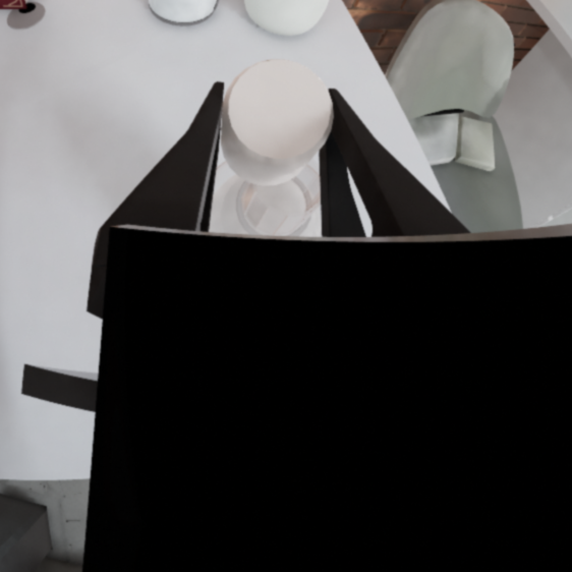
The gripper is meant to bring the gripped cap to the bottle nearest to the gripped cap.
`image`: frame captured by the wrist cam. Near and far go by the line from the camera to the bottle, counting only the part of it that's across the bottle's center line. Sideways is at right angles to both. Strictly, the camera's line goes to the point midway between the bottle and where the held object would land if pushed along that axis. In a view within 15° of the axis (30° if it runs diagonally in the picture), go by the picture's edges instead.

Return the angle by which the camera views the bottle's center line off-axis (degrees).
30°
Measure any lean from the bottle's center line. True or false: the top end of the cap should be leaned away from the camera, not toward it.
True
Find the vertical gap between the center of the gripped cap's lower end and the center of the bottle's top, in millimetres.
16.2 mm
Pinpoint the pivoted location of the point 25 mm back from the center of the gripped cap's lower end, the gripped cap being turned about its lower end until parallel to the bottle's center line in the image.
[284, 97]
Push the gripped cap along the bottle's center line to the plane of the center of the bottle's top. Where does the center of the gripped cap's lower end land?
[259, 157]
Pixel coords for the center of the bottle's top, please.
[289, 180]
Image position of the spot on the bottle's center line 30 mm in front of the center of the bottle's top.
[312, 143]
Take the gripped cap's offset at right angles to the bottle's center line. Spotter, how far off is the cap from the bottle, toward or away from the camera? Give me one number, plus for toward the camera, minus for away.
-3.2 mm
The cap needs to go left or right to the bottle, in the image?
Right
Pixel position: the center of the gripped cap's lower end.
[268, 137]
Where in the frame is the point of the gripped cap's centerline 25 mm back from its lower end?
[278, 112]
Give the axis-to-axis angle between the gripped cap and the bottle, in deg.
14°
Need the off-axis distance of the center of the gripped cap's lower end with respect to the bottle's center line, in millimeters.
15.7 mm
